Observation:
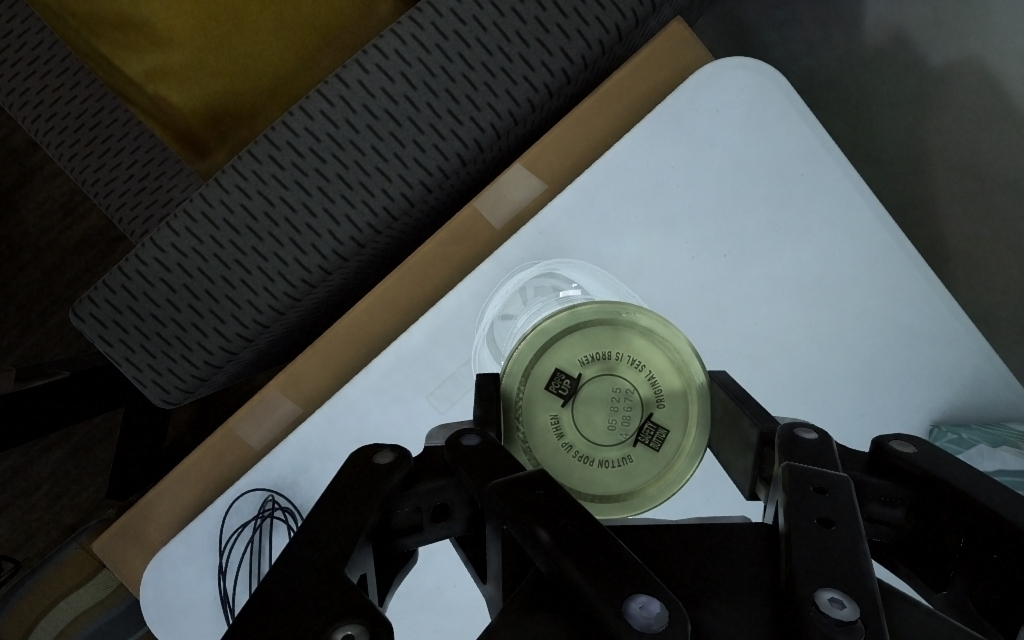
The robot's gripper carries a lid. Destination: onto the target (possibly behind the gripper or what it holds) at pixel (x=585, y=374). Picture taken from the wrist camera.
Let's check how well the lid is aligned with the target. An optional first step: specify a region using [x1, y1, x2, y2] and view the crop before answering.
[440, 230, 790, 580]
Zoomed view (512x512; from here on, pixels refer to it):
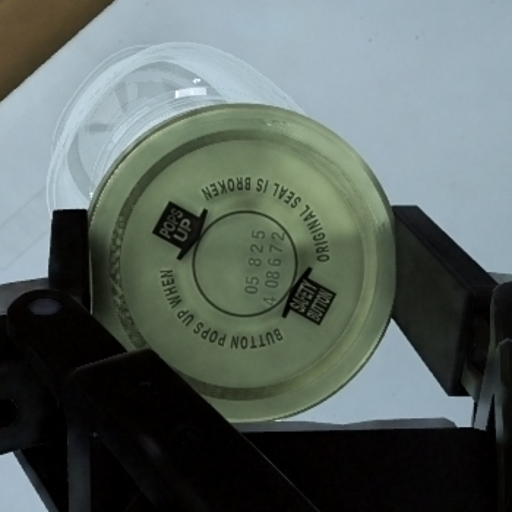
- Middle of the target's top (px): (213, 211)
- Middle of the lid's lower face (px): (232, 256)
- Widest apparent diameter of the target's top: 225 px
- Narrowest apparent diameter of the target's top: 217 px
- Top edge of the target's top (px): (214, 98)
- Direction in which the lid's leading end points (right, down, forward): [-0.05, 0.00, 1.00]
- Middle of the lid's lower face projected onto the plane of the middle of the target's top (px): (204, 222)
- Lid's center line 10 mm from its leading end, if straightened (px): (242, 269)
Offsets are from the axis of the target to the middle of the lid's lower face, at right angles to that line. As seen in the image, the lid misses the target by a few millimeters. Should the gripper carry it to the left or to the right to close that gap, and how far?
To the right, 2.2 mm
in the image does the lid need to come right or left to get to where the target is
right
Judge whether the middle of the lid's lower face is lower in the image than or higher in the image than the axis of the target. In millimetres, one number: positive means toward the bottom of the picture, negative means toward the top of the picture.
2.8
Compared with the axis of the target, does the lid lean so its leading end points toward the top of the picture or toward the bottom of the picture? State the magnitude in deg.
5° down
